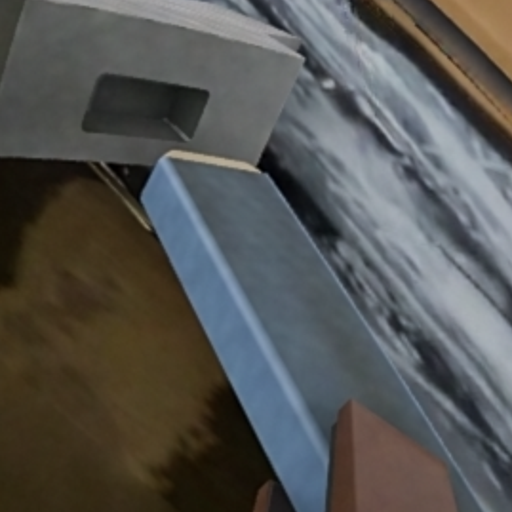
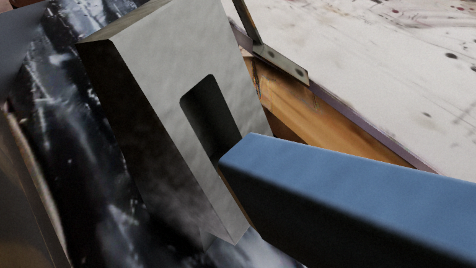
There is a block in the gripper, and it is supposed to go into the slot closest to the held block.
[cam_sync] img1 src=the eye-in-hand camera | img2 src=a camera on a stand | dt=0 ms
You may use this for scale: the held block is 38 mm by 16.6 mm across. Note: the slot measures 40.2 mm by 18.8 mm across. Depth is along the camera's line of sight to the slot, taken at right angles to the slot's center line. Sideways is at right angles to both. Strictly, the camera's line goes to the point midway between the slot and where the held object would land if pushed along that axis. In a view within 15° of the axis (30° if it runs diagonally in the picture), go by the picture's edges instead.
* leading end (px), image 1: (200, 177)
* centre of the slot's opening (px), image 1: (147, 109)
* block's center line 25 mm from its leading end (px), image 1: (232, 231)
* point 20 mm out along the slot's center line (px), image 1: (179, 138)
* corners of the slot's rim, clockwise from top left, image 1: (99, 71), (212, 90), (190, 143), (78, 131)
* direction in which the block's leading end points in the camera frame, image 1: [-0.44, -0.79, 0.43]
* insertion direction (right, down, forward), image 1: [-0.59, -0.67, 0.45]
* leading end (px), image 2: (250, 184)
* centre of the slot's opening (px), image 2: (217, 129)
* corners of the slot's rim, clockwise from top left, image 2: (177, 100), (211, 71), (248, 151), (222, 182)
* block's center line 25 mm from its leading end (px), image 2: (303, 208)
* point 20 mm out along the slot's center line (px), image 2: (256, 136)
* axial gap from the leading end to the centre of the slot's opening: 20 mm
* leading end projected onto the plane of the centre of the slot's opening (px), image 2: (211, 172)
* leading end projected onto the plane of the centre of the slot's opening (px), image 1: (168, 147)
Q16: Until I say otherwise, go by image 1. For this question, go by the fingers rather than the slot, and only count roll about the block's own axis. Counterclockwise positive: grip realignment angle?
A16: -9°
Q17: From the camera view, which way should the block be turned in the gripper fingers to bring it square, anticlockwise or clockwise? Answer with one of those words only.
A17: clockwise
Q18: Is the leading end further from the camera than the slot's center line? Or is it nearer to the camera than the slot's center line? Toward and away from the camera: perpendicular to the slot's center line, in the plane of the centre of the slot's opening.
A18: further
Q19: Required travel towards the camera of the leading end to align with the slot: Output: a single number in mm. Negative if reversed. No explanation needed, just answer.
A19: +17
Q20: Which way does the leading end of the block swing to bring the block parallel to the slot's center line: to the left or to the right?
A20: left
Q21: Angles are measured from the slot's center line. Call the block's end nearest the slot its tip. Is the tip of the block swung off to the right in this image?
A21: Yes.
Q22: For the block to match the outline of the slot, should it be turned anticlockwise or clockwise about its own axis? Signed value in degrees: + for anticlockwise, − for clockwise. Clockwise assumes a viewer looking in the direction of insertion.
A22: 0
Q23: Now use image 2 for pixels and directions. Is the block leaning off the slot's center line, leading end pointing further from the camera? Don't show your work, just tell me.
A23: yes
